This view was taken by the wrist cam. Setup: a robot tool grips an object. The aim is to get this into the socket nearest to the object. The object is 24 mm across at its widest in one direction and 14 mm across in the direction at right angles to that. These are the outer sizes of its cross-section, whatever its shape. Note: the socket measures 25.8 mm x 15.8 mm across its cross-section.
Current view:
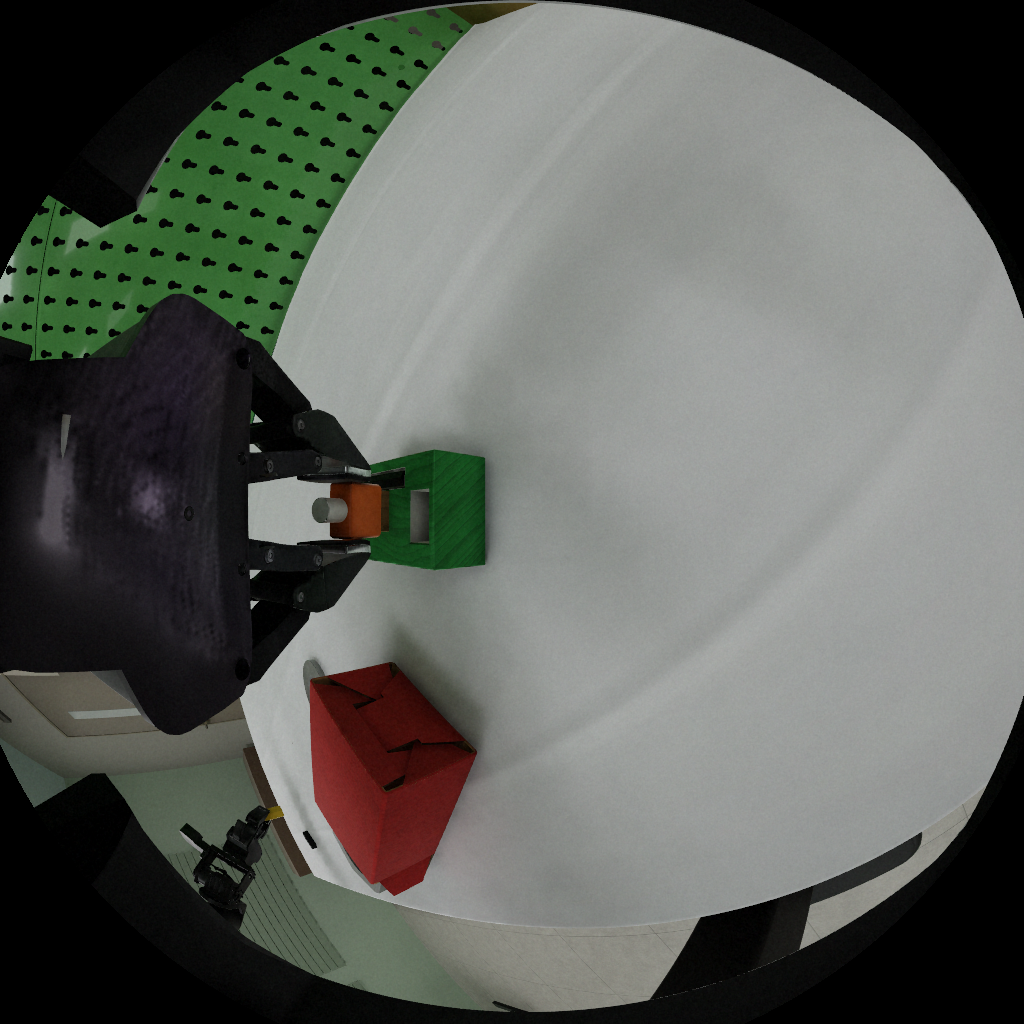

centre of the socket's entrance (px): (418, 516)
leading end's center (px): (371, 510)
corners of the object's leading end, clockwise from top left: (360, 486), (383, 485), (382, 535), (360, 534)
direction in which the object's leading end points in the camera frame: [0.24, 0.00, 0.97]
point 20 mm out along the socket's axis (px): (382, 515)
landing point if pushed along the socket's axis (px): (409, 511)
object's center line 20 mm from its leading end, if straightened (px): (332, 509)
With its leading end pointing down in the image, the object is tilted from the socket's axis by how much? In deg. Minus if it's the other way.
-1
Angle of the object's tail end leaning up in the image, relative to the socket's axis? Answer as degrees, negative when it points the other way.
-1
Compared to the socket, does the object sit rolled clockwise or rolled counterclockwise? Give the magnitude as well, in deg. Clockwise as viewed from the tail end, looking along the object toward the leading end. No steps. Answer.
2° clockwise
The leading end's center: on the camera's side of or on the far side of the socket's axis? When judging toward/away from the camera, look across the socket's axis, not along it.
far side
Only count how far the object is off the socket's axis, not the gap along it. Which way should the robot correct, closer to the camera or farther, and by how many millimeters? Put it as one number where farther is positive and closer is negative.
-8 mm
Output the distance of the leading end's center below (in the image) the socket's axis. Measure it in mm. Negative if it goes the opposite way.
-2
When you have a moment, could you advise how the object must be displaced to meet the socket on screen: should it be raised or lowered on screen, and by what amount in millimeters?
Lowered, 2 mm
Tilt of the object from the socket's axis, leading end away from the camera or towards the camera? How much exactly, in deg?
27° away
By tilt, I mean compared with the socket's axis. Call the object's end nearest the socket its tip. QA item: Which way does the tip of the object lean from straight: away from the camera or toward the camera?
The tip leans 27° away from the camera.
